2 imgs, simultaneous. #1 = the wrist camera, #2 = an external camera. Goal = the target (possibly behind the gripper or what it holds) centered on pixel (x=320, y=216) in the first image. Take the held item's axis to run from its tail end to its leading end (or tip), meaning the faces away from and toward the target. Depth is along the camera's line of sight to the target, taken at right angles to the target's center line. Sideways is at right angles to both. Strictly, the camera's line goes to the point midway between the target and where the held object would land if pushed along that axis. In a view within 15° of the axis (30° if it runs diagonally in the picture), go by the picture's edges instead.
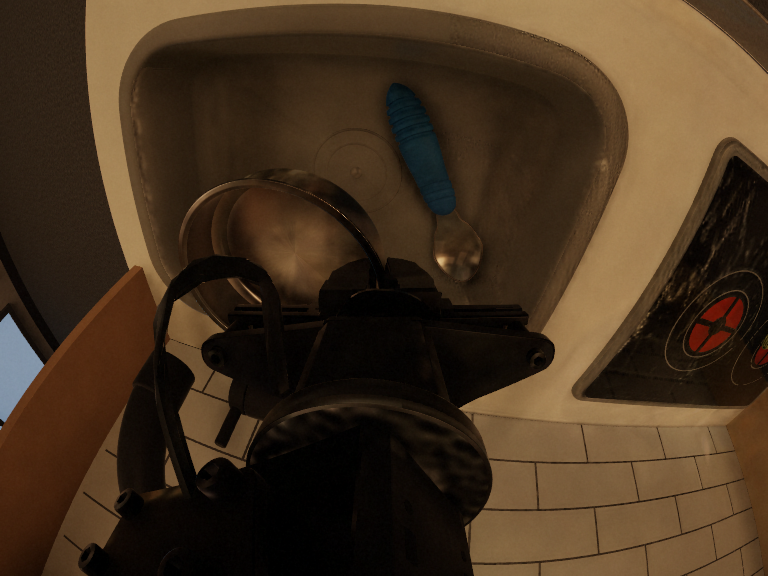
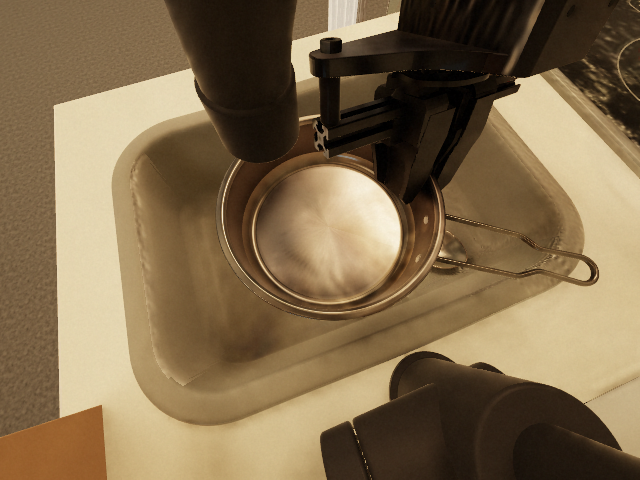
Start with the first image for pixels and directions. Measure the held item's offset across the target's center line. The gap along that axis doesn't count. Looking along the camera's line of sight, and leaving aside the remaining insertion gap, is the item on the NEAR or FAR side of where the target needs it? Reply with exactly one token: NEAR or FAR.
FAR
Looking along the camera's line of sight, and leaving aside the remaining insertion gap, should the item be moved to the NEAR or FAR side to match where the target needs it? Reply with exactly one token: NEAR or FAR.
NEAR
